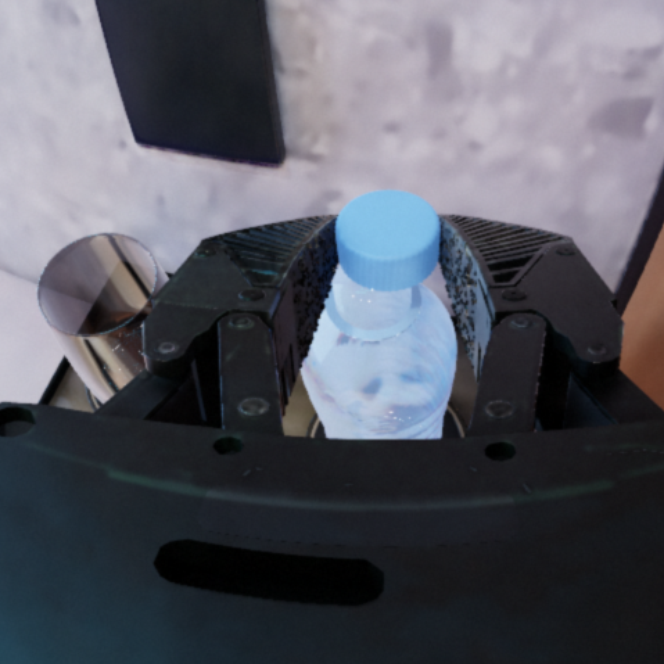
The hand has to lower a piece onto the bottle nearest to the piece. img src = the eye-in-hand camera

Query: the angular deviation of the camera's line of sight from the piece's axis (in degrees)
43
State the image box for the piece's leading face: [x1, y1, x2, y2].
[338, 219, 439, 291]
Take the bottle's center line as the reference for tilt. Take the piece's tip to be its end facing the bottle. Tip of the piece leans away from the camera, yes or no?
No
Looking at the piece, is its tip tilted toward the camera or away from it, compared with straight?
toward
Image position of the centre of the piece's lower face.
[388, 253]
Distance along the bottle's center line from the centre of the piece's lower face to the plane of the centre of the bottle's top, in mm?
14.5 mm
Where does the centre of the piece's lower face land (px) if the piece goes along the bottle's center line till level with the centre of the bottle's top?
[389, 281]
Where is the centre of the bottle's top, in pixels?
[371, 281]
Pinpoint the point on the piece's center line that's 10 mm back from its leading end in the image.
[387, 230]
